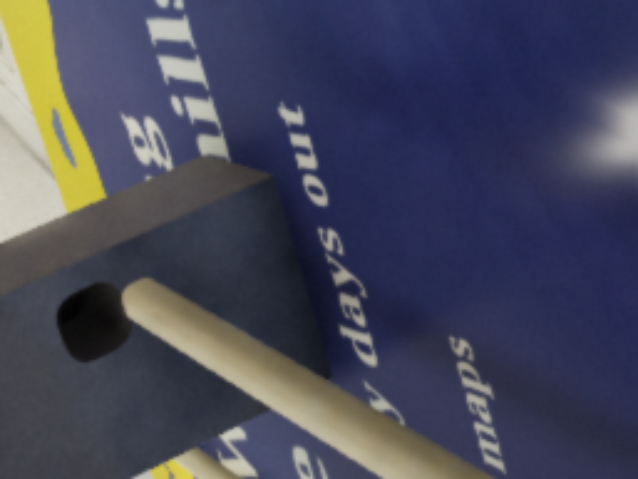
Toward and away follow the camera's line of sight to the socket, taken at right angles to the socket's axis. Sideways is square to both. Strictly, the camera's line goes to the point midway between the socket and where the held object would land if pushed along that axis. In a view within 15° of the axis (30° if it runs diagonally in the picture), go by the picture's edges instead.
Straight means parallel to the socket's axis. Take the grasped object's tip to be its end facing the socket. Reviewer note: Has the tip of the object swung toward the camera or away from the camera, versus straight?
The tip has swung 6° toward the camera.

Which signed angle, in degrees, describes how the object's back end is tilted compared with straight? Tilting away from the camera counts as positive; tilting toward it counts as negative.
+6°

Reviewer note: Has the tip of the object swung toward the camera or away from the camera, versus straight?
The tip has swung 6° toward the camera.

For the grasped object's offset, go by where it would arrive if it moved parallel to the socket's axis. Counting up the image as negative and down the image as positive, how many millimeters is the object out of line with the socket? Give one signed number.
-6 mm

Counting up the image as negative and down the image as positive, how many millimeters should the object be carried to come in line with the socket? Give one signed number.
+6 mm

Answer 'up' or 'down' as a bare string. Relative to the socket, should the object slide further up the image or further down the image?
down
